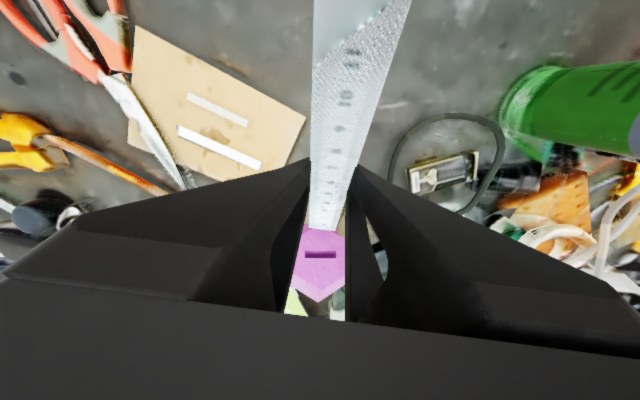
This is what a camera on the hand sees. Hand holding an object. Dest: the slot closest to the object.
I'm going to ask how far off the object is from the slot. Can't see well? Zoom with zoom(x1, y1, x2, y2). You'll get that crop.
zoom(240, 150, 390, 300)
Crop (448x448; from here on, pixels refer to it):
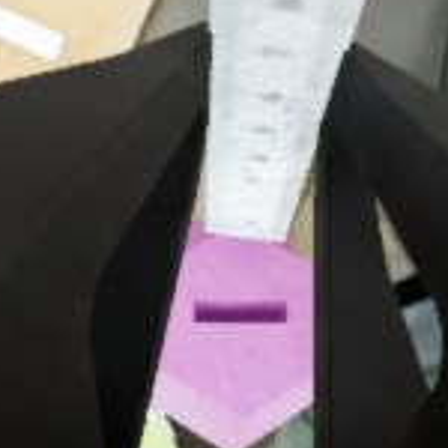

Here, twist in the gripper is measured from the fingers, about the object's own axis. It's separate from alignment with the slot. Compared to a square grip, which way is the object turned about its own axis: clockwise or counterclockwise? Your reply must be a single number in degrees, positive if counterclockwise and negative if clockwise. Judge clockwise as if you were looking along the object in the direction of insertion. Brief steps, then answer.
Across its leading end, its midline runs from (205, 232) to (282, 241)
Square in the fingers, that would run from (205, 231) to (282, 241)
So it's rolled about 1° counterclockwise
Answer: 1

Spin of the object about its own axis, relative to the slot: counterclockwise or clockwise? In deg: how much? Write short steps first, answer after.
Across its leading end, its midline runs from (205, 232) to (282, 241)
Matched to the slot, that would run from (204, 236) to (282, 236)
So it's rolled about 7° clockwise
Answer: Clockwise, 7 degrees

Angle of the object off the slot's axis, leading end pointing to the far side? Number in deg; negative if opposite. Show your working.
If it were straight, the object would be seen about 31° from end-on
It's seen about 21° from end-on
Its back end leans 31 - 21 = 10° to the near side, so its leading end points to the far side
Answer: 10

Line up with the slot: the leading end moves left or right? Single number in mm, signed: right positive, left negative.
2.7

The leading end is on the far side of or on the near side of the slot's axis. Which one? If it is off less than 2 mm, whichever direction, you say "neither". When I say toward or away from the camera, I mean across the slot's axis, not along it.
Far side

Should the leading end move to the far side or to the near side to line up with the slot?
Near side

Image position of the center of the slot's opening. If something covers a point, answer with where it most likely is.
(240, 312)

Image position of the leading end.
(243, 236)

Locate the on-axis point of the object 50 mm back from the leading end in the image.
(263, 129)

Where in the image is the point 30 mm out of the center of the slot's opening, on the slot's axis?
(251, 256)

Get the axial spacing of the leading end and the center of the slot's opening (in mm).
22.3 mm

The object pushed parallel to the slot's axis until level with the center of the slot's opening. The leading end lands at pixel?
(236, 278)

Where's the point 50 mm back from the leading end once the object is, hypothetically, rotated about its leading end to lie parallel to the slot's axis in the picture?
(268, 91)
